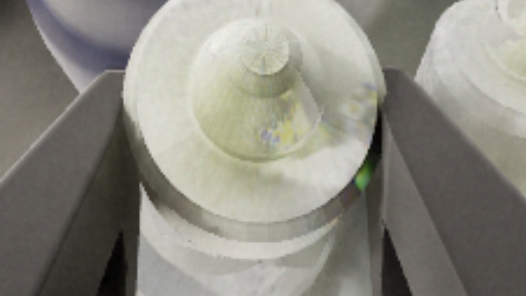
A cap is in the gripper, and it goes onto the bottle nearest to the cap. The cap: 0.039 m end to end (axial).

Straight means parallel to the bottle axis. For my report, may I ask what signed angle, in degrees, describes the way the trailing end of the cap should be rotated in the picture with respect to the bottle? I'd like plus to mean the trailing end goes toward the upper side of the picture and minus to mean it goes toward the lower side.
-3°

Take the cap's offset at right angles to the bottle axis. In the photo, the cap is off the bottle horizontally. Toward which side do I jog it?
The left side

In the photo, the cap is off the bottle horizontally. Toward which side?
The right side
